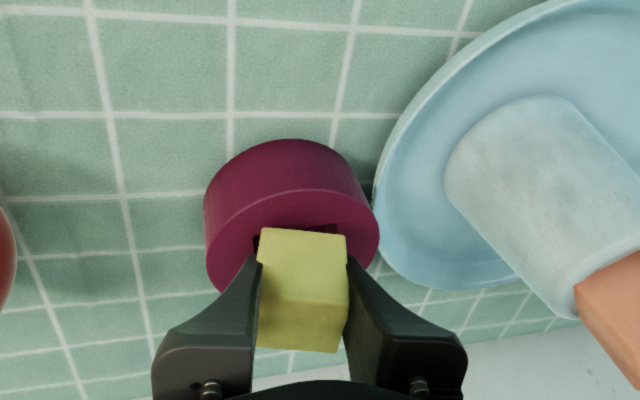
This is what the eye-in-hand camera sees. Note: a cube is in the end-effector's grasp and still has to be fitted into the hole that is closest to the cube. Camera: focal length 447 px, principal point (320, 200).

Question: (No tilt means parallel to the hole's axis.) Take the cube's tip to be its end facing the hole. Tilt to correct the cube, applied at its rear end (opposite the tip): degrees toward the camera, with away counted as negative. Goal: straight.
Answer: -4°
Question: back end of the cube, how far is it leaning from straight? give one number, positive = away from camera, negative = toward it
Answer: -4°
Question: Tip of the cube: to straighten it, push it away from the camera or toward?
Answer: Toward
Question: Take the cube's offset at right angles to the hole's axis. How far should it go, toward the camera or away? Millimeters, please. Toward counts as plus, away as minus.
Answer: -6.9 mm
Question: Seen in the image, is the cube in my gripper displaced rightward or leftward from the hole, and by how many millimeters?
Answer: Rightward, 1.5 mm
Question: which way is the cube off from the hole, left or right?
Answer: right
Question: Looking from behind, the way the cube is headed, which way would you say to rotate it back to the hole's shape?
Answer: Counterclockwise.
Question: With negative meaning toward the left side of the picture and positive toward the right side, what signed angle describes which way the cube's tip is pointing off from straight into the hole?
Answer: +14°
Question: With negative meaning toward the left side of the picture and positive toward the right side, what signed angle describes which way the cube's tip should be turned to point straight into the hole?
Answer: -14°
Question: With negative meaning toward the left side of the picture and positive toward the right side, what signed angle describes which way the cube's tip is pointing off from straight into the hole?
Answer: +14°
